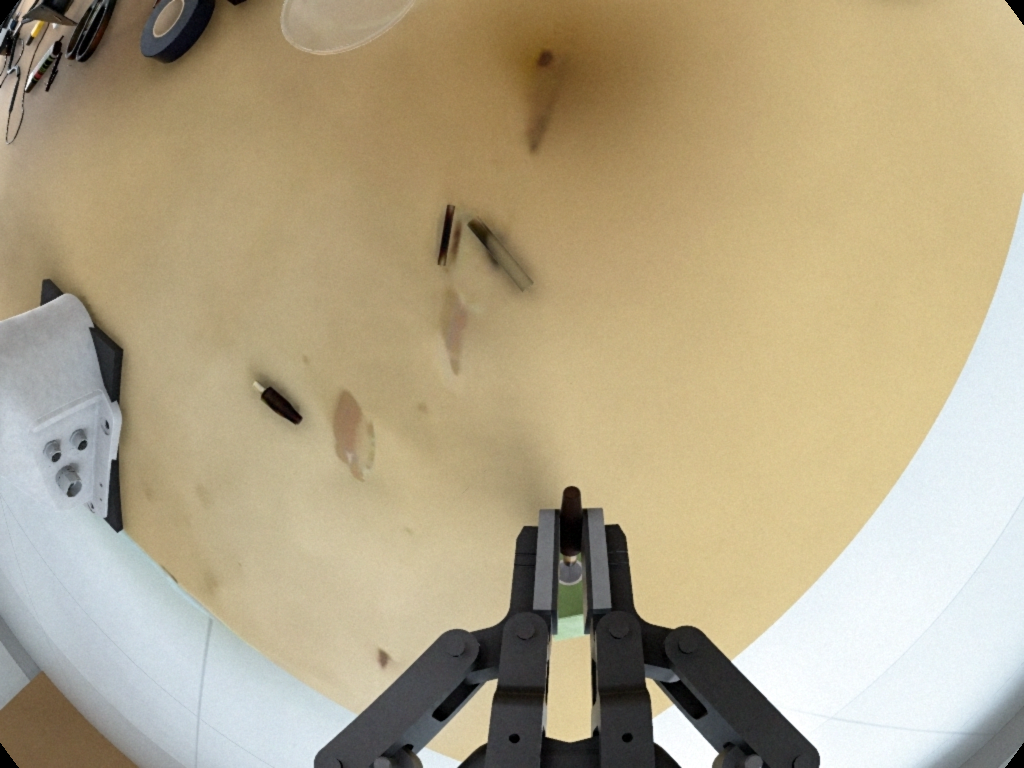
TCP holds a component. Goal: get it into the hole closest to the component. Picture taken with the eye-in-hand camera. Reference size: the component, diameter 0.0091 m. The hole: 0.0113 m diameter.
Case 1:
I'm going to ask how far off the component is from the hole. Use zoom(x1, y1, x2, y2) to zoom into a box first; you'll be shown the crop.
zoom(480, 480, 630, 630)
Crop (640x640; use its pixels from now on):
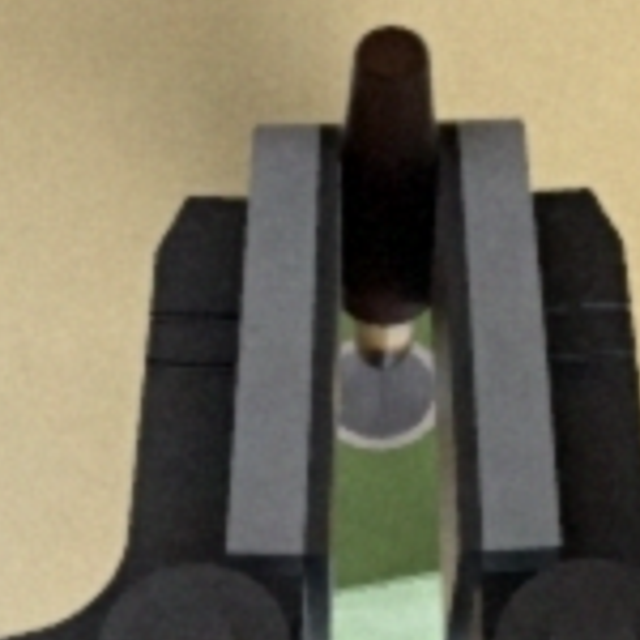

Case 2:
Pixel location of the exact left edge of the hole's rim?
(324, 389)

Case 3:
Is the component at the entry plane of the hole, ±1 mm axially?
No

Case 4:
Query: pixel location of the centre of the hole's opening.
(379, 390)

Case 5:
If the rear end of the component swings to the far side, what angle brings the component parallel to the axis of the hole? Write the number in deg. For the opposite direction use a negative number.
-0.8

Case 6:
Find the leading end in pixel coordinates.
(383, 346)

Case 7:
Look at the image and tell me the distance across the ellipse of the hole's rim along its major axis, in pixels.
110

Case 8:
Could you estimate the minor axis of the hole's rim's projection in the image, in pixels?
94

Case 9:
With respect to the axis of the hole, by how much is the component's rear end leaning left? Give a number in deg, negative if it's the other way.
-0.1

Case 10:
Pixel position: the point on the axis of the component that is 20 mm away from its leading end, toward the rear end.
(387, 226)

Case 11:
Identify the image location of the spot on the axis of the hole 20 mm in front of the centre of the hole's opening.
(382, 294)

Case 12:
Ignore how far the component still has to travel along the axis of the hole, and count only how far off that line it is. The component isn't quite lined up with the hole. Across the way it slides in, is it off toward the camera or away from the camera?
toward

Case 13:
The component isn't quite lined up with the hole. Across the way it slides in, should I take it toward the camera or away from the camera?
away

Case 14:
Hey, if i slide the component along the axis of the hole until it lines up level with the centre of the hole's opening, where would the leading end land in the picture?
(379, 458)
